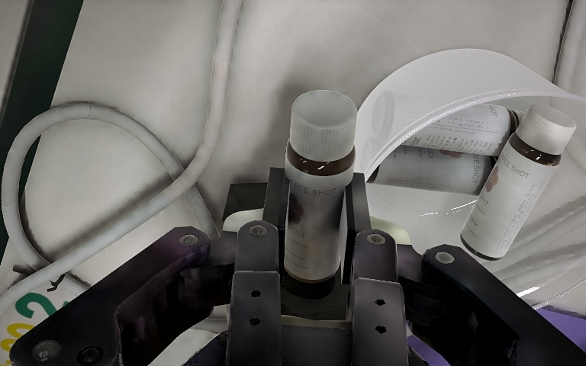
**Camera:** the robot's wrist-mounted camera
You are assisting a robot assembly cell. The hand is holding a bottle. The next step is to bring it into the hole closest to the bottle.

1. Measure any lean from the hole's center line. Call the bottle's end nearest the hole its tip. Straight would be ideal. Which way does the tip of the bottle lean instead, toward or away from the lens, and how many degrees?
Away from the lens, 12°
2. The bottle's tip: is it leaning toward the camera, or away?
away
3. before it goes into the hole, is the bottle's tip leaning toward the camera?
no
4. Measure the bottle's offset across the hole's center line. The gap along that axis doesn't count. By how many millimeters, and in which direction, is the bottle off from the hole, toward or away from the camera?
4.3 mm toward the camera
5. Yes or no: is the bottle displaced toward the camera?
Yes
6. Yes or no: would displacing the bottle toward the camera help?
No
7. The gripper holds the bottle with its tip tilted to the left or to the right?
The tip is tilted to the right.
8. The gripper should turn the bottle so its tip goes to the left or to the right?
So the tip goes to the left.
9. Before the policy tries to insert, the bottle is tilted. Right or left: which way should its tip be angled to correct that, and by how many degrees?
Left, 9 degrees
